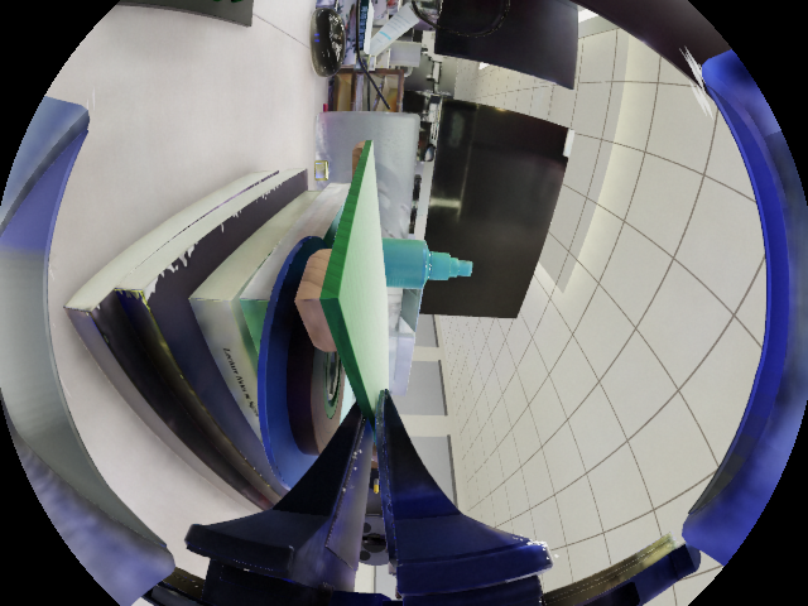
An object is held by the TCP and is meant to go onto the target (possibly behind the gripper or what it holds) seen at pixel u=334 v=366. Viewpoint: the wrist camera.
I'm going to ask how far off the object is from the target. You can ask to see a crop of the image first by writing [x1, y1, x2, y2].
[40, 70, 540, 570]
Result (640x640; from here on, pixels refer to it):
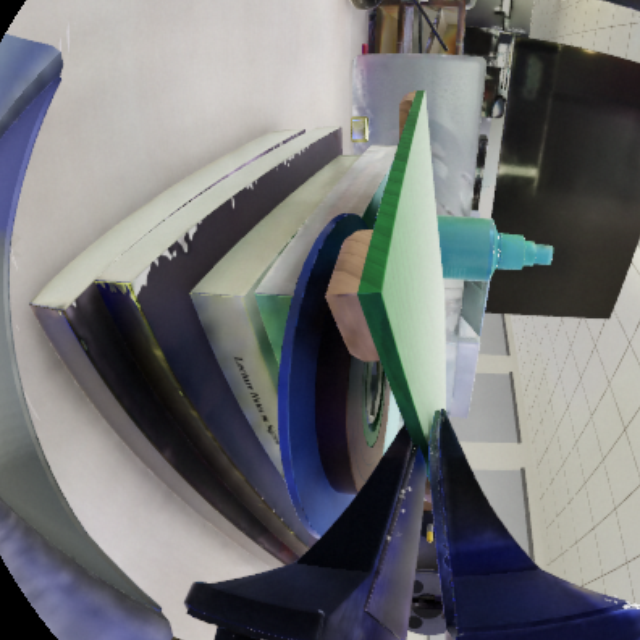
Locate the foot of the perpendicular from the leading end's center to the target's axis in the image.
[403, 382]
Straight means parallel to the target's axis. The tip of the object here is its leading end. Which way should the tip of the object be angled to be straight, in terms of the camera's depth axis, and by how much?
Toward the camera, 4°
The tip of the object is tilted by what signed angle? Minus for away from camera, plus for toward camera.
-4°
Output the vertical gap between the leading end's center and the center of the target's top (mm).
11.1 mm
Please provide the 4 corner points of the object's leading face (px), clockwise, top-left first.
[403, 94], [429, 297], [425, 502], [321, 296]
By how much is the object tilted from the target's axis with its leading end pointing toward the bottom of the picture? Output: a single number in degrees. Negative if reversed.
6
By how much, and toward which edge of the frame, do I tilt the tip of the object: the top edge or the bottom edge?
6° toward the top edge
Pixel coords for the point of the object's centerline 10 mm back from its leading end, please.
[433, 296]
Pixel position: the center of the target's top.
[376, 379]
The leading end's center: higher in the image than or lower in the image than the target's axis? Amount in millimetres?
higher, 33.9 mm
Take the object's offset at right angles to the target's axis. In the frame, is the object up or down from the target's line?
It's up from the line in the frame.
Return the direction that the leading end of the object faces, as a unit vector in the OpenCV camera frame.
[-1.00, 0.06, -0.01]
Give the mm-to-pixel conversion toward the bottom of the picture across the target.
2.4
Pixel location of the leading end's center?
[408, 297]
